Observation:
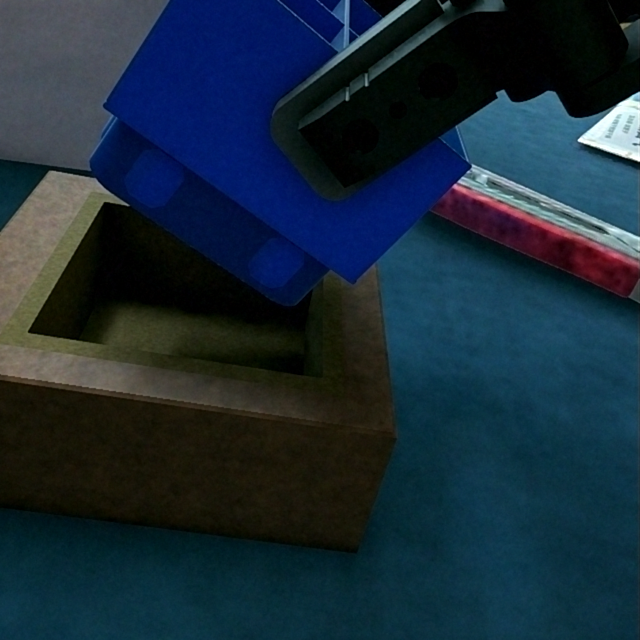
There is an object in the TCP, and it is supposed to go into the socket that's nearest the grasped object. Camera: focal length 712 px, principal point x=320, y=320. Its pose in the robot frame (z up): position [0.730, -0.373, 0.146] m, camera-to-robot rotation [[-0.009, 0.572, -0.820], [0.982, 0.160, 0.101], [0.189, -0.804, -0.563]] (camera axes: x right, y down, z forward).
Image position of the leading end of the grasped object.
x=215, y=192
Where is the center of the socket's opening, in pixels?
x=199, y=278
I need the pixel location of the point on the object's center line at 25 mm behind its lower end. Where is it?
x=273, y=119
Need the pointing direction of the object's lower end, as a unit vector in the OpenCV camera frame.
[-0.63, 0.61, 0.48]
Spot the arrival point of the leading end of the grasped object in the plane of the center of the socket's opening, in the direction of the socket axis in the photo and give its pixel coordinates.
x=206, y=268
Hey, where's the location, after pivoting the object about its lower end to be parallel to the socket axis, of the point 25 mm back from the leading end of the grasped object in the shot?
x=226, y=96
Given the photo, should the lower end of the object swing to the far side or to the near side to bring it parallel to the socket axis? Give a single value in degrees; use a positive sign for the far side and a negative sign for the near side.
-5
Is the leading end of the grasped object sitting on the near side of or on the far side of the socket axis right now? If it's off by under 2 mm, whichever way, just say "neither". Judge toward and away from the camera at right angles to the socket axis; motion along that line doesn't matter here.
far side
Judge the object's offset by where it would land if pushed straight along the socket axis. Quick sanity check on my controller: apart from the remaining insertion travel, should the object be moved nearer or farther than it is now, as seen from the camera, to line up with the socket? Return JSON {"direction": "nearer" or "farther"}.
{"direction": "nearer"}
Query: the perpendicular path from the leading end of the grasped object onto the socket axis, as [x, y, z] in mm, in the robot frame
[5.5, -1.0, 0.0]
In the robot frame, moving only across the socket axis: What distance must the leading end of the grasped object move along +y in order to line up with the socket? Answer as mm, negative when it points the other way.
-1.0
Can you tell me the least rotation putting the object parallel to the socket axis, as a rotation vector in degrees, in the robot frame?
[28, -2, 0]
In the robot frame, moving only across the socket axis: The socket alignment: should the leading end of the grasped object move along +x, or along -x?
+x
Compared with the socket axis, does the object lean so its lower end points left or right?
left
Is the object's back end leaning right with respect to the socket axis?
yes
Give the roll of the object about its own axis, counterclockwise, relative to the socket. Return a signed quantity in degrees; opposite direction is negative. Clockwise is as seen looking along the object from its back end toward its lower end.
-1
